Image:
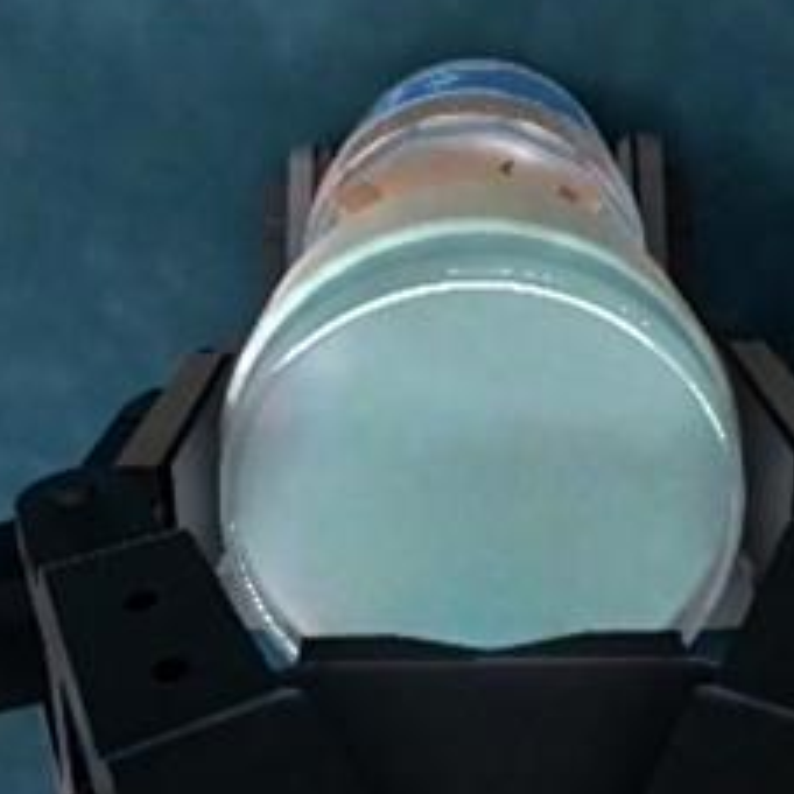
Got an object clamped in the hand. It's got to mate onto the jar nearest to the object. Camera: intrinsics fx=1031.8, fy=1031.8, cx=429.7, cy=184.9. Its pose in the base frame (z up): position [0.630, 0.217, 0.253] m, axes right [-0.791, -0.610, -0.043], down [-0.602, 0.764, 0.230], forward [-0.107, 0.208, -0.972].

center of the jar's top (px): [472, 303]
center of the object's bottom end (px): [474, 402]
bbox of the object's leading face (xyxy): [248, 181, 701, 604]
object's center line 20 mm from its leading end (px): [478, 467]
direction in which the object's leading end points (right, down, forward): [0.02, -0.21, 0.98]
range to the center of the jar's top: 17.9 cm
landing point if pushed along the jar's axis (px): [474, 338]
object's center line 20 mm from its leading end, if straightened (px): [474, 469]
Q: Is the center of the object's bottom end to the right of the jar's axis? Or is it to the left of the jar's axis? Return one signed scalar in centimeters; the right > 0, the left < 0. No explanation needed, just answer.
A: 0.0
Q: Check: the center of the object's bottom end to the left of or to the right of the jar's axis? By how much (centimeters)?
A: 0.0 cm
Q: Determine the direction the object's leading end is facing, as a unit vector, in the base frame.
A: [0.01, 0.03, -1.00]
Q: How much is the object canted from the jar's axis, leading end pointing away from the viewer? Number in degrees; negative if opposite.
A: 1.0
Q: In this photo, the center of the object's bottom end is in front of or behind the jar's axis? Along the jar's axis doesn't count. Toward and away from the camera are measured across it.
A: behind
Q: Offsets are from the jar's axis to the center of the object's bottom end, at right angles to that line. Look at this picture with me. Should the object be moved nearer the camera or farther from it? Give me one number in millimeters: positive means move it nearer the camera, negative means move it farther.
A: +6 mm
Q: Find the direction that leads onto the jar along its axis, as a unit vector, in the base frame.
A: [0.00, 0.00, -1.00]
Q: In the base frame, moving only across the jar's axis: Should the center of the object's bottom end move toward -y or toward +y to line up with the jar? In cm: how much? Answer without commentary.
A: -y, 0.5 cm
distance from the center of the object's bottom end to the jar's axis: 0.6 cm
